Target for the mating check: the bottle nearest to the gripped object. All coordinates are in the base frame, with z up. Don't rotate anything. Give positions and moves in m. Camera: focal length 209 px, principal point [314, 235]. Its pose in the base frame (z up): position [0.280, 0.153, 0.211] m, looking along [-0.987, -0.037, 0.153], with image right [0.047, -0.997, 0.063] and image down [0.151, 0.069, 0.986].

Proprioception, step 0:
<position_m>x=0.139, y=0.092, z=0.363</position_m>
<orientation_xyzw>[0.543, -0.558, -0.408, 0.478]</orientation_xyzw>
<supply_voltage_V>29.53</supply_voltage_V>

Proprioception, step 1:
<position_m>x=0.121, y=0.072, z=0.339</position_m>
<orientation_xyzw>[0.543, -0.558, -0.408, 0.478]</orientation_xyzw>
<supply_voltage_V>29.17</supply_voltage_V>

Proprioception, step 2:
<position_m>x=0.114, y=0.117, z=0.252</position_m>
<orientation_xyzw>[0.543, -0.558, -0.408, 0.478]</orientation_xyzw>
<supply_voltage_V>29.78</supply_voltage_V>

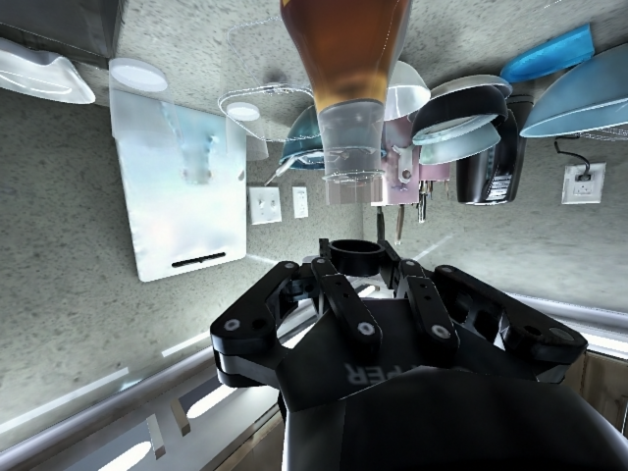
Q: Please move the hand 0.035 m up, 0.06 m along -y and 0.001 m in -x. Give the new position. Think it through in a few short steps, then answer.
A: Now at x=0.114, y=0.117, z=0.252
Move by x=-0.001, y=-0.060, z=0.035
x: 0.114 - 0.001 = 0.113
y: 0.117 - 0.060 = 0.057
z: 0.252 + 0.035 = 0.287
Final answer: x=0.113, y=0.057, z=0.287
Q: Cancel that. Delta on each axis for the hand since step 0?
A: x=-0.025, y=0.025, z=-0.111
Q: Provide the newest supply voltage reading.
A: 29.78 V
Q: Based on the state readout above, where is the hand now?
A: x=0.114, y=0.117, z=0.252
